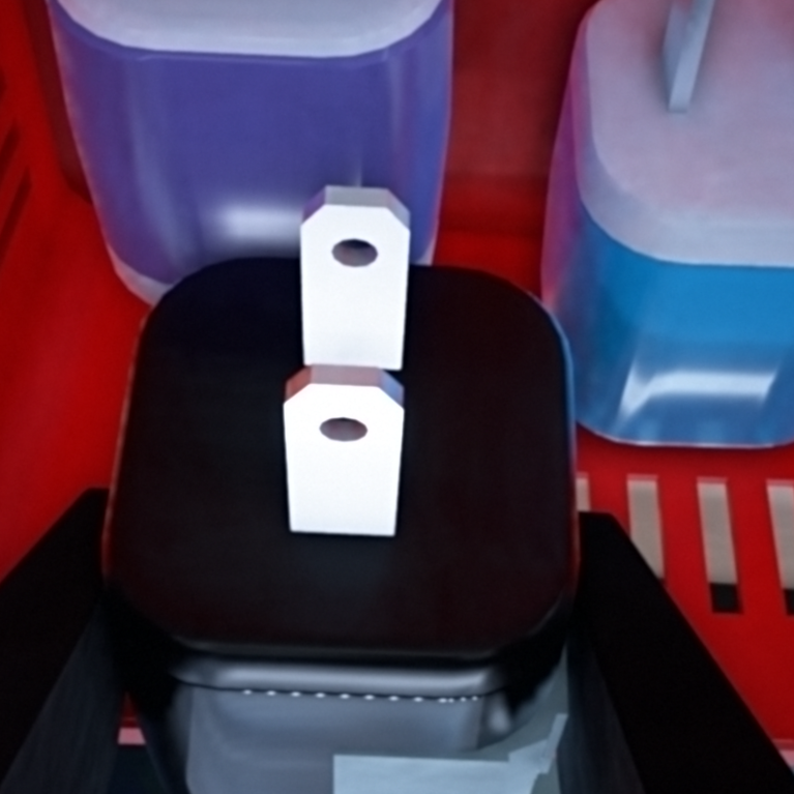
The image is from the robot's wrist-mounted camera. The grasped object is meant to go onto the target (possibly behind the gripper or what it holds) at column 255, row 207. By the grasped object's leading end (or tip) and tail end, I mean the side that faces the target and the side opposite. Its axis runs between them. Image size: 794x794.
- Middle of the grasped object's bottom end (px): [356, 389]
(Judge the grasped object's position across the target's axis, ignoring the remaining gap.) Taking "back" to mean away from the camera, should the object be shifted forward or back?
forward
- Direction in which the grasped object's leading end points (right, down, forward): [0.02, -0.83, 0.56]
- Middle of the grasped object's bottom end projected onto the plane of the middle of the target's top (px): [358, 358]
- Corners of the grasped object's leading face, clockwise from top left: [192, 238], [526, 255], [483, 506], [223, 494]
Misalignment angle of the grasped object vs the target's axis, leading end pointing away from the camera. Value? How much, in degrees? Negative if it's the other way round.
1
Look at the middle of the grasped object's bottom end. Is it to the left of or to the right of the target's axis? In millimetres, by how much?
8.8 mm right
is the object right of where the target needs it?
yes
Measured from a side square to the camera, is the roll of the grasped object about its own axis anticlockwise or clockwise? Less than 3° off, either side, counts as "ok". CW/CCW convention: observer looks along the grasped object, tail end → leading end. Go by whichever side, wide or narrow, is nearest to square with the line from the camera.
ok
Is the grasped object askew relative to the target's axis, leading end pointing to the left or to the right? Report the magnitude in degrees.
0°
